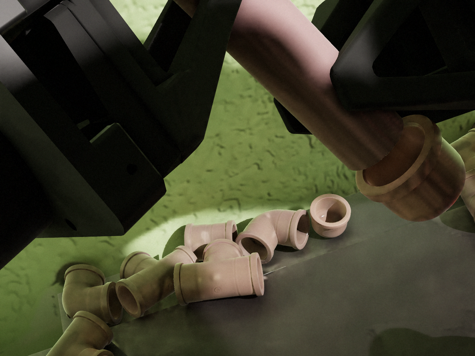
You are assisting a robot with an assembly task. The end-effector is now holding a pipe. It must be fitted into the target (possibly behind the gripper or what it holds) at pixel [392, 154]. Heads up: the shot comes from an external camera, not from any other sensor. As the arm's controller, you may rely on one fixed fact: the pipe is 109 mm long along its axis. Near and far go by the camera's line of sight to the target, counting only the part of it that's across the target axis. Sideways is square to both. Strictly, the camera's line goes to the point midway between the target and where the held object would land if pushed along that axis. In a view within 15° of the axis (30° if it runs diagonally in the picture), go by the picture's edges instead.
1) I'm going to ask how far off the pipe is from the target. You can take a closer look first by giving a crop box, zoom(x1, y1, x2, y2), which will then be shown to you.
zoom(160, 0, 440, 280)
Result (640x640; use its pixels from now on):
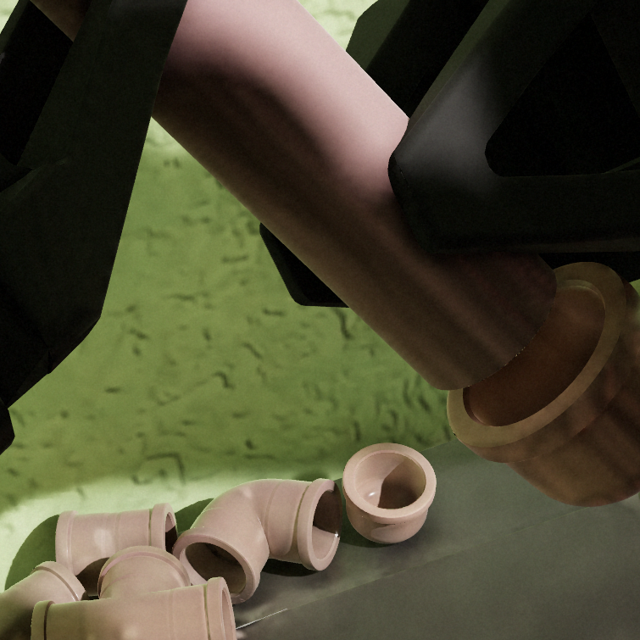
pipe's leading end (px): (489, 326)
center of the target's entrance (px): (531, 352)
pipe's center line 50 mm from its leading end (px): (274, 110)
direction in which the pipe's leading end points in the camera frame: [0.70, 0.61, 0.38]
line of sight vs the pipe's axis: 62°
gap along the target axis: 10 mm
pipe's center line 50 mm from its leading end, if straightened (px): (262, 128)
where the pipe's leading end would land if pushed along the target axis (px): (529, 361)
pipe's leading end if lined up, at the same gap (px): (491, 316)
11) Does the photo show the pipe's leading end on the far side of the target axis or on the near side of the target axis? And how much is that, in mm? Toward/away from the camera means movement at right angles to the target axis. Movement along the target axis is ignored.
near side, 1 mm
